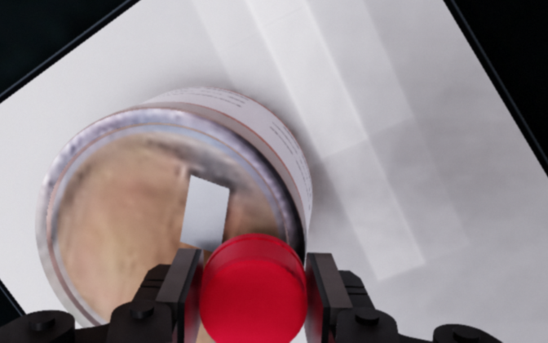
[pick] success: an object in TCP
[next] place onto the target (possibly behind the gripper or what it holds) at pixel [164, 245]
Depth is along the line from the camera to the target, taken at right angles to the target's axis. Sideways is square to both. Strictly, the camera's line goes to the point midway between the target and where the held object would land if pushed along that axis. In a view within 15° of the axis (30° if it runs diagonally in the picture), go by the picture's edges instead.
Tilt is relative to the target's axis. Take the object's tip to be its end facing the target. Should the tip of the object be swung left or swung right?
It should be swung right.

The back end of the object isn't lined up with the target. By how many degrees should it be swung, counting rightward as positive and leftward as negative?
-8°

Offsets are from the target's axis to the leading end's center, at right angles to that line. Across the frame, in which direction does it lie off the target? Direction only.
right

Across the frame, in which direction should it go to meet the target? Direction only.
left
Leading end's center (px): (254, 281)
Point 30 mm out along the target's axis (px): (126, 294)
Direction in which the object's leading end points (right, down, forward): [0.01, -0.25, 0.97]
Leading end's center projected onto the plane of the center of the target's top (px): (257, 271)
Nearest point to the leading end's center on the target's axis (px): (157, 254)
